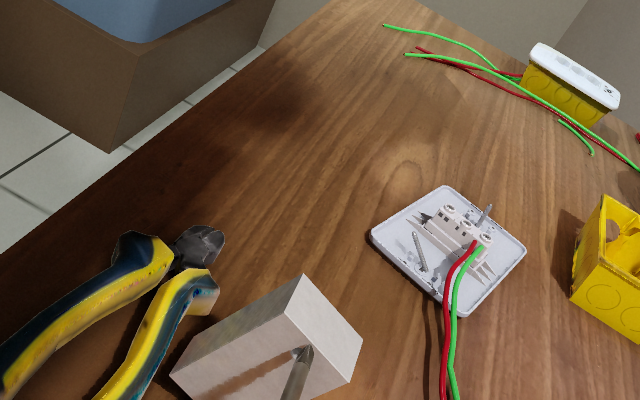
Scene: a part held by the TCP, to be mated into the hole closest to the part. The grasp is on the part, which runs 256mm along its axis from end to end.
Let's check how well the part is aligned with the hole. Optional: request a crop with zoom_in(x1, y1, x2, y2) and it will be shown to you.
zoom_in(280, 300, 380, 400)
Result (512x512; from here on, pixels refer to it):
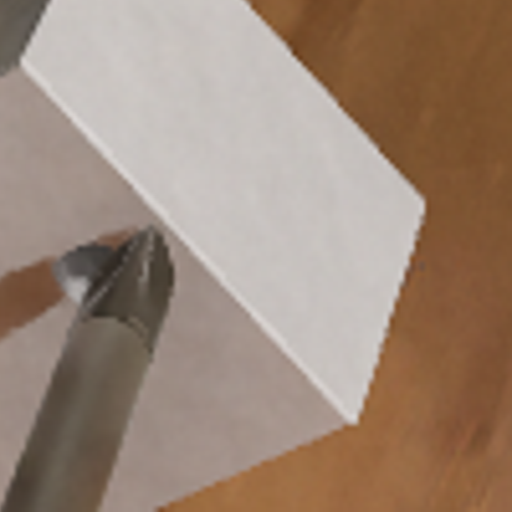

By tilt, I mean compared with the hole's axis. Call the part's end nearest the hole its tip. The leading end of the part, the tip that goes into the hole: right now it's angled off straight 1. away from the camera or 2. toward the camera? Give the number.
1

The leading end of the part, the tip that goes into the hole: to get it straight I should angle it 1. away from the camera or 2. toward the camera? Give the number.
2

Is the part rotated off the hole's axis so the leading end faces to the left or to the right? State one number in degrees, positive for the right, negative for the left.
-1

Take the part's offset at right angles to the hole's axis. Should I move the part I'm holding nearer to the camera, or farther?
I should move it farther.

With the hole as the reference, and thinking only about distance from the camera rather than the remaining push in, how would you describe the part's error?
Closer to the camera than the target

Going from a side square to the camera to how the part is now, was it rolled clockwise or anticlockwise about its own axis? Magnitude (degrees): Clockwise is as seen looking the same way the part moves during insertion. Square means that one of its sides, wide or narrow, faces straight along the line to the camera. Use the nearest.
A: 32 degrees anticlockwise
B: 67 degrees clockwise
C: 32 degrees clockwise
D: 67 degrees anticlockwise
C

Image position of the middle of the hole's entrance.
(98, 279)

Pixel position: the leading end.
(153, 229)

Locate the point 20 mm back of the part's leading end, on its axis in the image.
(89, 399)

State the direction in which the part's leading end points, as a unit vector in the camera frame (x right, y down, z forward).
[0.19, -0.35, 0.92]

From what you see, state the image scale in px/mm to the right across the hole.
13.8

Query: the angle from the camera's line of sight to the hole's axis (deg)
46 degrees

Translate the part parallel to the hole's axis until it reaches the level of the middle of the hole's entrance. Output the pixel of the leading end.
(157, 219)

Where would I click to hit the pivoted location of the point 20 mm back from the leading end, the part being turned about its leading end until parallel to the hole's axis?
(68, 431)
